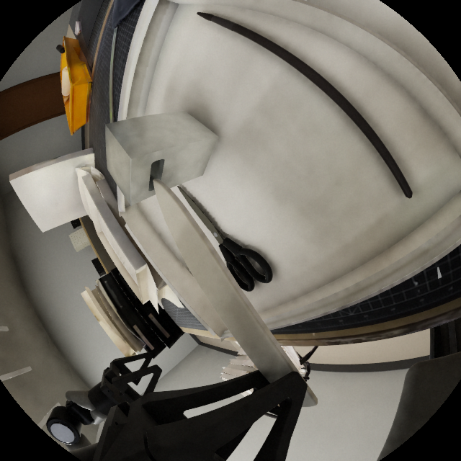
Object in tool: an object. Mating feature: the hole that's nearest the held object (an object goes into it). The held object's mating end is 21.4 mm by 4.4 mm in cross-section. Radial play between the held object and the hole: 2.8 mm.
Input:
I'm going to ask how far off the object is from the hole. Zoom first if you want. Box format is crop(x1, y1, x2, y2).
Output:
crop(90, 130, 240, 280)
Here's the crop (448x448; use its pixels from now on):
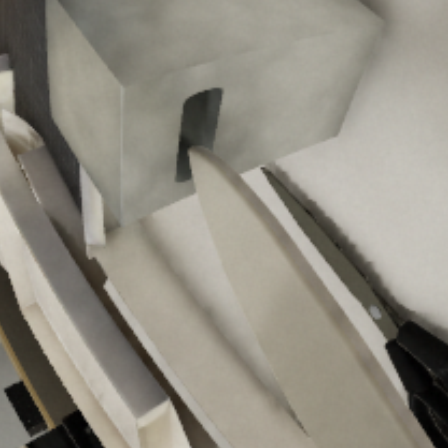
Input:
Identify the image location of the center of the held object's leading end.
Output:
(194, 146)
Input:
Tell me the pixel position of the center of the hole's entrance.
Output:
(197, 137)
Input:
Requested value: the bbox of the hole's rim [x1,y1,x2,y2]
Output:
[175, 88, 222, 182]
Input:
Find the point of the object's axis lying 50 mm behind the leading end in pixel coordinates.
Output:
(297, 331)
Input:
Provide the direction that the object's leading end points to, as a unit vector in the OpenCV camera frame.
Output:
[-0.54, -0.81, 0.21]
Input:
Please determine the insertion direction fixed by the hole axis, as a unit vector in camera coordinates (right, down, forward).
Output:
[-0.68, -0.72, 0.16]
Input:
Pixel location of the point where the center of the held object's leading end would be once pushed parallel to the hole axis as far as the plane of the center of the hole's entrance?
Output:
(193, 145)
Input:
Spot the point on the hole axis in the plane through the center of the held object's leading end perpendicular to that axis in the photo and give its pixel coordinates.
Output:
(198, 138)
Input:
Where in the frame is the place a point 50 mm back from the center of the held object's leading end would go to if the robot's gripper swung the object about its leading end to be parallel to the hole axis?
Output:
(333, 306)
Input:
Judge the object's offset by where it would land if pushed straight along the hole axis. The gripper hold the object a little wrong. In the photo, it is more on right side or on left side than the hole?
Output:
Left side
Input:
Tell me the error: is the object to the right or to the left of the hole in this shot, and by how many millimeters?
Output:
To the left, 2 millimeters
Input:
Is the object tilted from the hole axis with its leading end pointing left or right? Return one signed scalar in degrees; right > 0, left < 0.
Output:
9.5
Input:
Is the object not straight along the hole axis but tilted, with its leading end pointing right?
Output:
yes
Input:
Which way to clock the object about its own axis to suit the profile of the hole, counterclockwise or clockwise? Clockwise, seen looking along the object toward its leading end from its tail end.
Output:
counterclockwise
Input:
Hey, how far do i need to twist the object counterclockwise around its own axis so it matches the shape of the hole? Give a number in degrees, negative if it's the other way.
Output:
15.5
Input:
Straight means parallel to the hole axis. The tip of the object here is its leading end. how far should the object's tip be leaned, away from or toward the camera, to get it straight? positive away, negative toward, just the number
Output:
-1.8°
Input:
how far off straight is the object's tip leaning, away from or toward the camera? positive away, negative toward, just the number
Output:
+1.8°
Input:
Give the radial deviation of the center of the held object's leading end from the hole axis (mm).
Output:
2 mm
